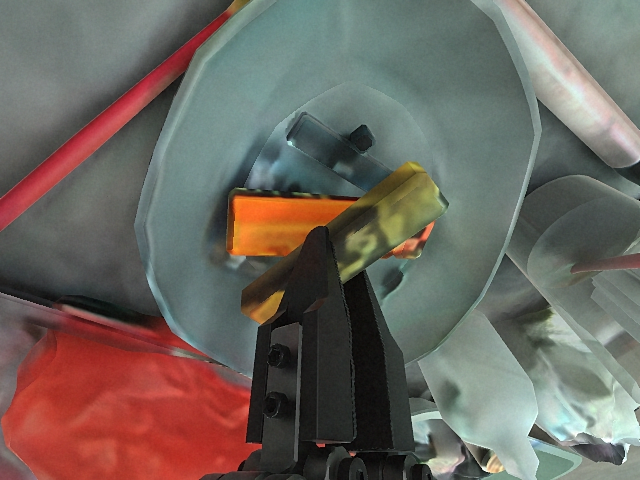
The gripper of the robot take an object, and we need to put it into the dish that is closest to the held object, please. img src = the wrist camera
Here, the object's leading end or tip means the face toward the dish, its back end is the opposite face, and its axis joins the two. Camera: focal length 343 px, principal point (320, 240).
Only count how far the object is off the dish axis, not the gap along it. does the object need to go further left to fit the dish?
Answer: no

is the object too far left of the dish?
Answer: yes

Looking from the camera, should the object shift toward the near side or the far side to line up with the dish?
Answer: Far side

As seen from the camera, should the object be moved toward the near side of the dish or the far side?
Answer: far

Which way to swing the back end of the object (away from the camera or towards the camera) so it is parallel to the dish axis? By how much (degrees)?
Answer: towards, 1°

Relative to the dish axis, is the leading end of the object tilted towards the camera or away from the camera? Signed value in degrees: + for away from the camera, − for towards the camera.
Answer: -1

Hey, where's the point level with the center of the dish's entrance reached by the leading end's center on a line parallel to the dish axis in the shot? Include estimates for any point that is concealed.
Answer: (332, 242)

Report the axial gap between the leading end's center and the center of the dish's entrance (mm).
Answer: 2.9 mm

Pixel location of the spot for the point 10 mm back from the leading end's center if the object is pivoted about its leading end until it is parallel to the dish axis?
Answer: (339, 266)

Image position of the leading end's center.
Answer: (333, 247)

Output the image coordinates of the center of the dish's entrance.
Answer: (351, 253)

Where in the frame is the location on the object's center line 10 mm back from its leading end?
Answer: (338, 267)

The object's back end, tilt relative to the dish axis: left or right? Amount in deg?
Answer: left, 1°
